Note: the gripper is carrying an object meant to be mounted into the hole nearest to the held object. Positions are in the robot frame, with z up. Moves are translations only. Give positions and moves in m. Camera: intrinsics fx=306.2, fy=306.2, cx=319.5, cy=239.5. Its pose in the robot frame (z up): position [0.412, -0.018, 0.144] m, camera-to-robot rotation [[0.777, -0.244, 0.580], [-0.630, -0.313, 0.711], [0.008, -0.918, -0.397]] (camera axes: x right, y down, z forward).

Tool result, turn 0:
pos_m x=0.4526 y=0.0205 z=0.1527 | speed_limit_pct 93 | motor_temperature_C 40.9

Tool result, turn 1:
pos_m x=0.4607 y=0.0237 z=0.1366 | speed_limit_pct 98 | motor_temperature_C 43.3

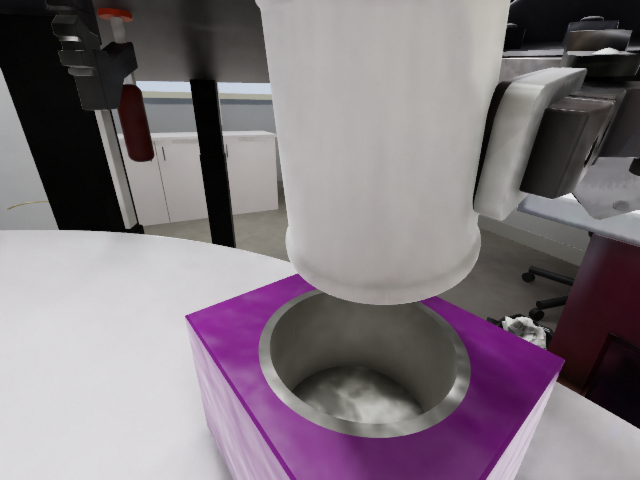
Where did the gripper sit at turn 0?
x=0.4526 y=0.0205 z=0.1527
